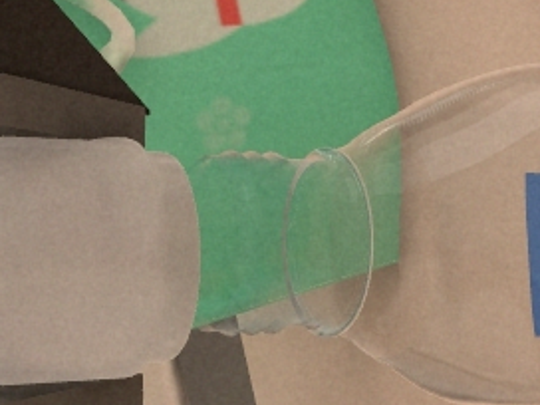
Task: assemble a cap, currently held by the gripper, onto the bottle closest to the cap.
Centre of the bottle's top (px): (218, 243)
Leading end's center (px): (165, 256)
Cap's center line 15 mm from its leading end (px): (45, 258)
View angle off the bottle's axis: 70°
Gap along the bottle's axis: 7.6 mm
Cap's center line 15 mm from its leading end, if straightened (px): (45, 258)
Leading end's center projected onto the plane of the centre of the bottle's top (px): (219, 255)
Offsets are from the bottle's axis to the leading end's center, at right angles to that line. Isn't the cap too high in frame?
No
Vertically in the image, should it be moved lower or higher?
Higher
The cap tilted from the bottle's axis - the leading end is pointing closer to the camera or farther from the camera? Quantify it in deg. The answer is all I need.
0°
